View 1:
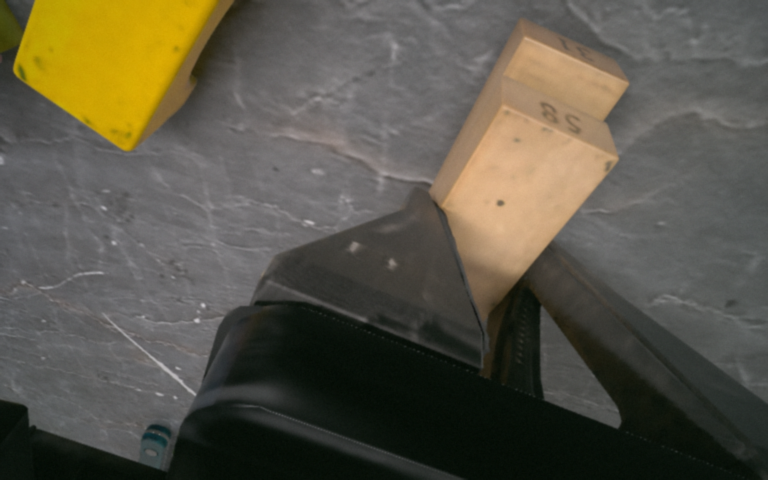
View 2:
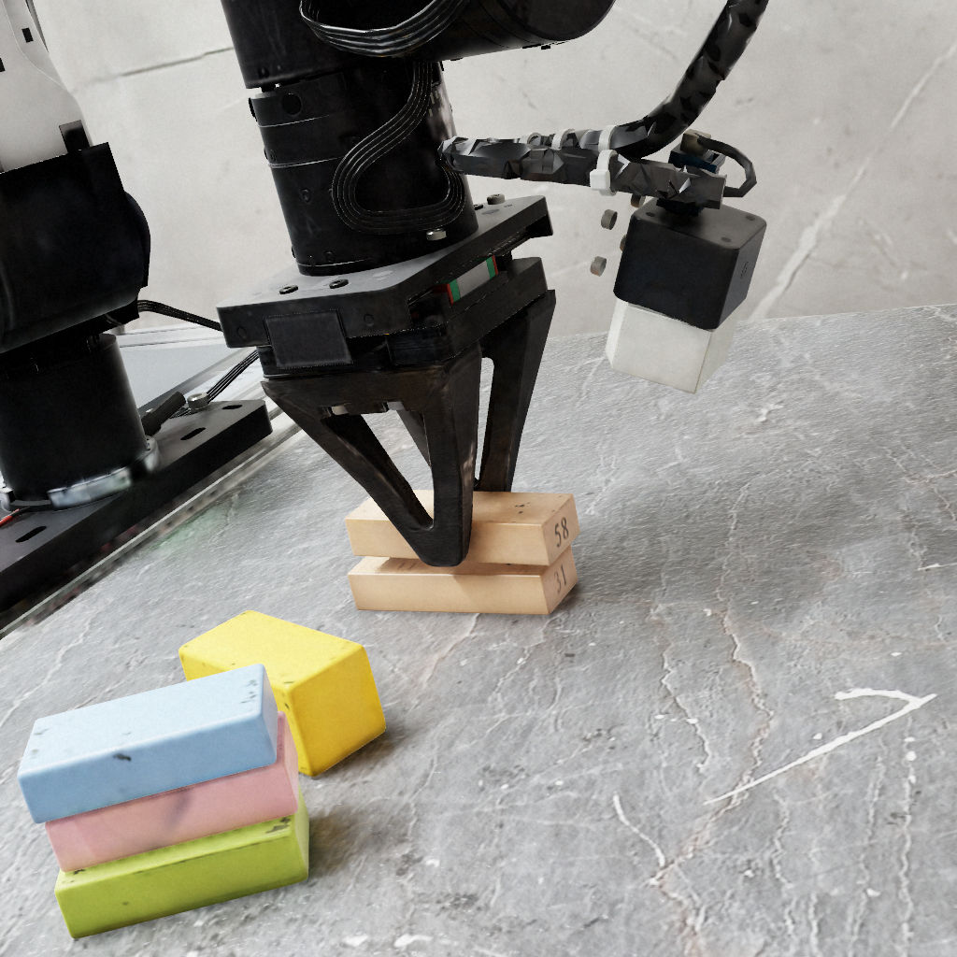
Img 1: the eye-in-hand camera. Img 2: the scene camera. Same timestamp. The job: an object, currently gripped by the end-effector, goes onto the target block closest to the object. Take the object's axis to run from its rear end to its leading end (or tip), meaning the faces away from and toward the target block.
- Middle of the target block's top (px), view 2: (456, 558)
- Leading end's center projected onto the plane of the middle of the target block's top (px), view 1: (469, 213)
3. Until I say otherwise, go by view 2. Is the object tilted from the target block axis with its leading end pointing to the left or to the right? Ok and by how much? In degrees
Left, 2 degrees
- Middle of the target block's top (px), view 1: (491, 198)
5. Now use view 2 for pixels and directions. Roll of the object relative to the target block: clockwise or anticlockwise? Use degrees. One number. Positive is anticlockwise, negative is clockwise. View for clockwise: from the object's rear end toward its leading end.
-1
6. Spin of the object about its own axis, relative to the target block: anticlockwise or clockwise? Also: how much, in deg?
Clockwise, 1 degree
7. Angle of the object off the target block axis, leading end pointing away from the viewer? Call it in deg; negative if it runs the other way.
1
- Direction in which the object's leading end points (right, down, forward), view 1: [0.16, -0.63, 0.76]
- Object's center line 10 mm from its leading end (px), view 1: (467, 254)
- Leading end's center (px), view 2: (465, 545)
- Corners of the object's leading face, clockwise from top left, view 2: (352, 556), (389, 526), (581, 533), (550, 566)
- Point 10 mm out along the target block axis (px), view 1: (491, 221)
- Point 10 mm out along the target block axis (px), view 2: (449, 531)
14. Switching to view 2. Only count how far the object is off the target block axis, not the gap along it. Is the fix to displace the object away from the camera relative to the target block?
Yes
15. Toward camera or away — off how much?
6 mm toward the camera.
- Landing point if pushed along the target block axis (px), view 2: (469, 561)
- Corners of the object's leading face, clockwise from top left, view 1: (502, 72), (608, 122), (446, 331), (370, 301)
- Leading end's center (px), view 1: (468, 227)
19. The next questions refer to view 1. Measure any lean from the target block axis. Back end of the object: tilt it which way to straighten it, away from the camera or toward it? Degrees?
Toward the camera, 2°
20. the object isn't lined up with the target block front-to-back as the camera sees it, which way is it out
back, away from the camera
